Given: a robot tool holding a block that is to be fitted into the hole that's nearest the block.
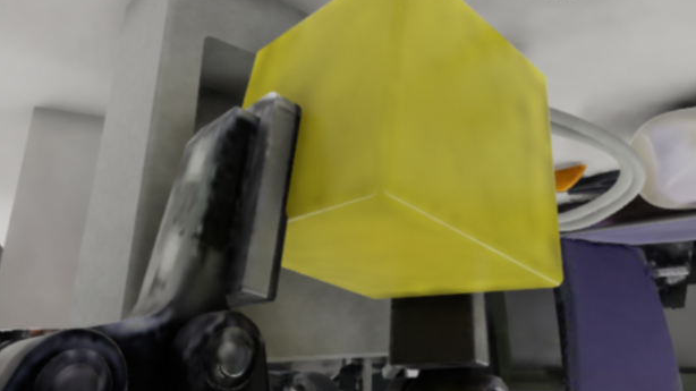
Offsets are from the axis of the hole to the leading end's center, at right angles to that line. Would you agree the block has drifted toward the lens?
Yes
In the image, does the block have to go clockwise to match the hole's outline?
No.
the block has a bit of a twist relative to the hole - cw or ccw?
cw
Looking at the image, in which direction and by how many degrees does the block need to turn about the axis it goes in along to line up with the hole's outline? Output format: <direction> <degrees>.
counterclockwise 12
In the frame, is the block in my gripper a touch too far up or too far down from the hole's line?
down
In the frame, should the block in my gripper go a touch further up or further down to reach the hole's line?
up
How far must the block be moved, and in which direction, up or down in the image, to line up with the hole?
12 mm up
